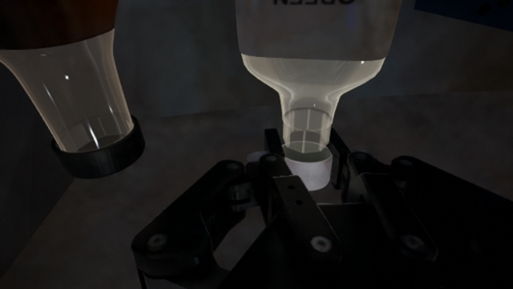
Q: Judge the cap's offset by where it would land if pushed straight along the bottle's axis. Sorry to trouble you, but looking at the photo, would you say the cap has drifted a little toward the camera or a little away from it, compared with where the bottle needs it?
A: toward

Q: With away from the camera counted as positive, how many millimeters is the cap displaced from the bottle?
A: -2.8 mm

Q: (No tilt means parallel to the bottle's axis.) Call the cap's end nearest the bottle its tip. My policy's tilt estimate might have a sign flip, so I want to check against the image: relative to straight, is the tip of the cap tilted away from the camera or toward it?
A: The tip is tilted away from the camera.
